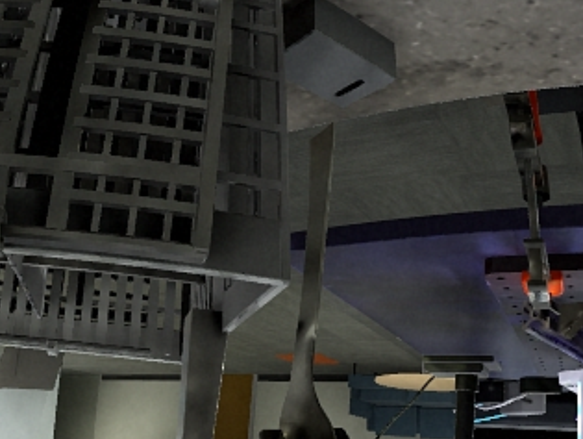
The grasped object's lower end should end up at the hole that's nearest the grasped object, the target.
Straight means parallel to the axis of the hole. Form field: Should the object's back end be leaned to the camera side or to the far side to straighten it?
The back end should be leaned 18° to the far side.
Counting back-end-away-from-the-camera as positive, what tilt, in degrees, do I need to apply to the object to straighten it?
18 degrees
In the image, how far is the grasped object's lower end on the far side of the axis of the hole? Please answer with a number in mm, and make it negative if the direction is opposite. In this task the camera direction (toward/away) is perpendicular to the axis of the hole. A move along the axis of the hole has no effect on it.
+14.8
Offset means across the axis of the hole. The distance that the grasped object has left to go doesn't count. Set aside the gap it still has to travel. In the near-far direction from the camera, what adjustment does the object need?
Move it nearer the camera.
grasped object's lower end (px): (322, 131)
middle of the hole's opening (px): (349, 88)
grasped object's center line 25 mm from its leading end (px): (322, 175)
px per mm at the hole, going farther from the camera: 1.5
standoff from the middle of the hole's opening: 10.9 mm
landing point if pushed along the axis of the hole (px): (323, 108)
